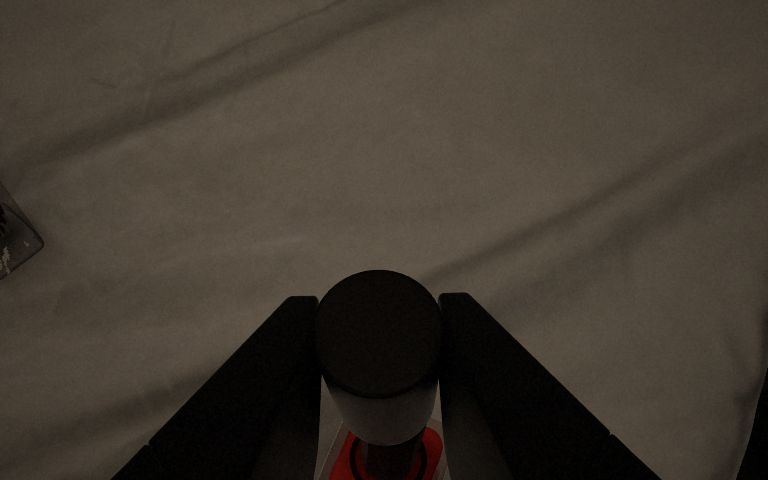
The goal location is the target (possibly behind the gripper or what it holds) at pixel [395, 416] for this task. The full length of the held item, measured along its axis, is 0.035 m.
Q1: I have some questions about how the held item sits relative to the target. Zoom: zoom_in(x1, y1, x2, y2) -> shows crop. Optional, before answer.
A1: zoom_in(220, 160, 540, 480)
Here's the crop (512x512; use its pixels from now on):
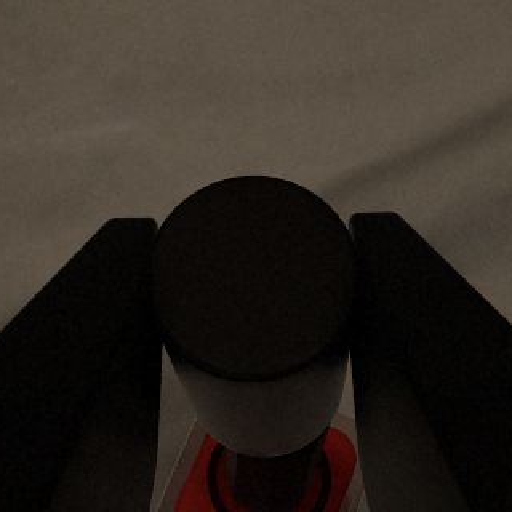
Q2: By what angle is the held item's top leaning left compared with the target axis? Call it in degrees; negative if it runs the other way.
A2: 3
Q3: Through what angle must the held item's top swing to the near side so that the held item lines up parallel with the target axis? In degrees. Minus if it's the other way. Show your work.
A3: Lower end at (264, 375)
30 mm back along its center line: (254, 290)
If it were straight, that would be at (279, 254)
The difference has a component of 38.3 px to the near side
At about 11.19 px/mm, that's 38.3 / 11.19 = 3.4 mm
Its top leans asin(3.4 / 30) = 7° that way, so its lower end points to the far side
=> -7
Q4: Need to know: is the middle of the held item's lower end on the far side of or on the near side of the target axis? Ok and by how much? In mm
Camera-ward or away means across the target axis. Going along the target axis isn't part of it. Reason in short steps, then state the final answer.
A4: Lower end at (264, 375), target at (280, 410)
Gap along the axis ≈ 19.7 mm
Pushed straight on, it lands at (258, 430)
Its miss has a component of 22.8 px to the near side
Scale that way ≈ 8.09 px/mm
Offset = 22.8 / 8.09 = 2.8 mm
=> Near side, 2.8 mm
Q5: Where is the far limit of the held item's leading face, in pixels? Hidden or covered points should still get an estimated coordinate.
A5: (275, 299)
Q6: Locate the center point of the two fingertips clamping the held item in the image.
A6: (238, 265)
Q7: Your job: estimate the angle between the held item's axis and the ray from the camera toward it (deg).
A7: 13°
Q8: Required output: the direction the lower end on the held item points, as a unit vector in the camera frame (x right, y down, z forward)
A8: [0.03, 0.44, 0.90]
